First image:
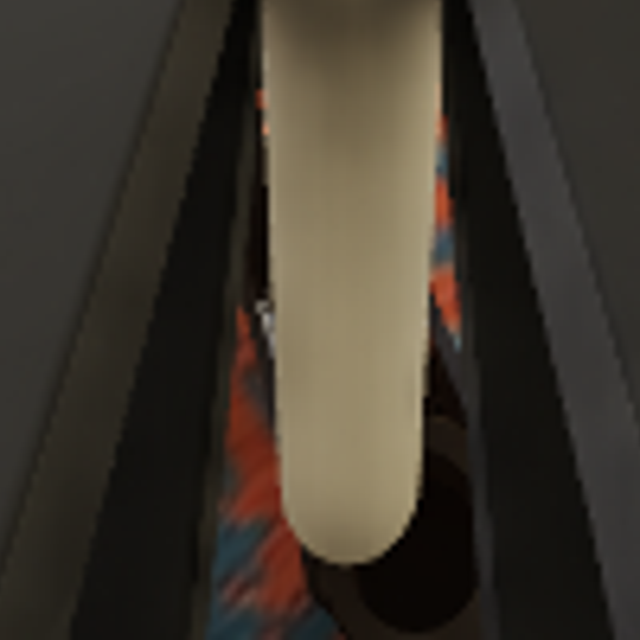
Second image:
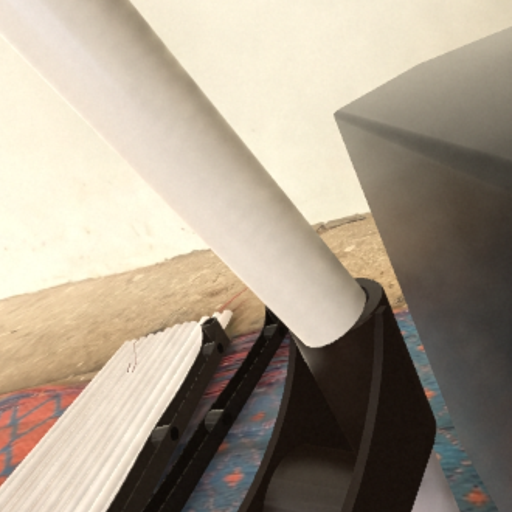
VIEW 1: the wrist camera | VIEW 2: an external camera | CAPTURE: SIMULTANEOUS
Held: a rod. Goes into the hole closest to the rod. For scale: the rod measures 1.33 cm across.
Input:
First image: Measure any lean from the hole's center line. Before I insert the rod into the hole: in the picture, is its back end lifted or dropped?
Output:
Lifted
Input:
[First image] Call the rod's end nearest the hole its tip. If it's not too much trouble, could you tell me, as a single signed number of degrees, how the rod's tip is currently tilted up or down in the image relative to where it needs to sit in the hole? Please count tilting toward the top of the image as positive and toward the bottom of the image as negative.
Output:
-13°
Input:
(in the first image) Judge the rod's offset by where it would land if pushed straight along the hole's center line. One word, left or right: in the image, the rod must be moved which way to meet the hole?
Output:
right
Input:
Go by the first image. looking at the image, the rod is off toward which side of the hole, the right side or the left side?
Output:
the left side
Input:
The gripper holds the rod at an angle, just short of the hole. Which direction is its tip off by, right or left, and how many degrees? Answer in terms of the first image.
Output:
Left, 4 degrees
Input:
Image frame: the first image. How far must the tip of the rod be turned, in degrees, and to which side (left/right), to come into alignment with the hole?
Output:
4 degrees, right
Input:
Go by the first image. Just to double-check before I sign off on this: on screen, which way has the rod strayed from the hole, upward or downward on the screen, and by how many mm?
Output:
Upward, 4.1 mm
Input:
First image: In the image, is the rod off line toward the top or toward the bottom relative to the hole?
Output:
Toward the top
